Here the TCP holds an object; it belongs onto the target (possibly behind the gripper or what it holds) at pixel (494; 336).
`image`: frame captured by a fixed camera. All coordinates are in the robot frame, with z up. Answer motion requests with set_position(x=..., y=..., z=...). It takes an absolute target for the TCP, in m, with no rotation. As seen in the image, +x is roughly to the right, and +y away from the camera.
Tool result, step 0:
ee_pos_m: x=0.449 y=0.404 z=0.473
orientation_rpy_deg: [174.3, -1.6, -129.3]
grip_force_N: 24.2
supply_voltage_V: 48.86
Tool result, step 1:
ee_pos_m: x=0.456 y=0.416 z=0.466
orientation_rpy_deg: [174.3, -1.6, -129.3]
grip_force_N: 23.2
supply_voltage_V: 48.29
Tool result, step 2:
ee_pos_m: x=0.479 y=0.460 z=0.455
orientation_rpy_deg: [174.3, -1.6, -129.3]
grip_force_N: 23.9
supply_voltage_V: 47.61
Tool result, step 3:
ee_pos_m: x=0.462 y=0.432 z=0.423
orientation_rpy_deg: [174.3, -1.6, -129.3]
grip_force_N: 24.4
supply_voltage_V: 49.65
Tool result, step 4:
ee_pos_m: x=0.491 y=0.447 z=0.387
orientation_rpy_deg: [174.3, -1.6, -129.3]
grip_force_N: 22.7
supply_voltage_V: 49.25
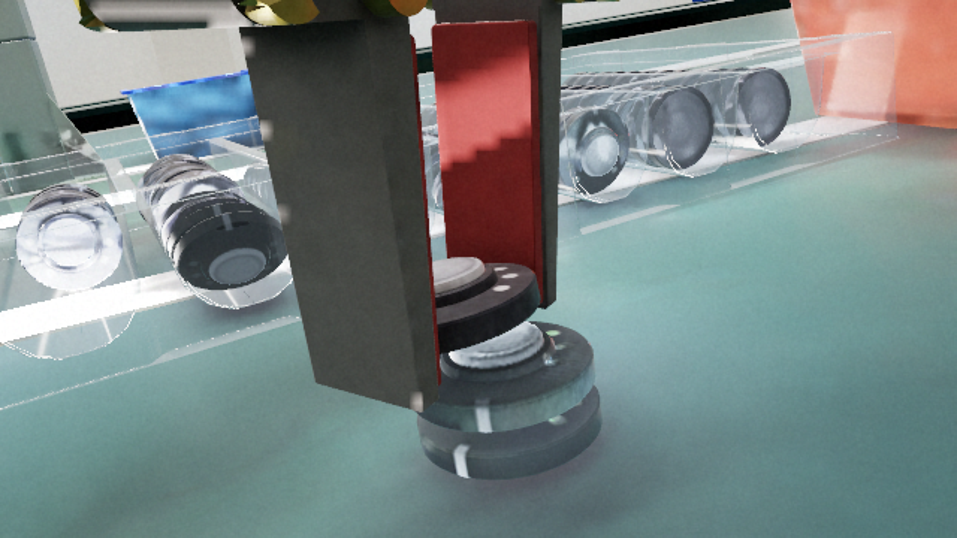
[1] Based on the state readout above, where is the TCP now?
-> x=0.491 y=0.447 z=0.387
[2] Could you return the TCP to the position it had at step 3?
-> set_position(x=0.462, y=0.432, z=0.423)
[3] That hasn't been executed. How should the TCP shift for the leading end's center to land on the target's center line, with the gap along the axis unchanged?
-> set_position(x=0.499, y=0.444, z=0.387)
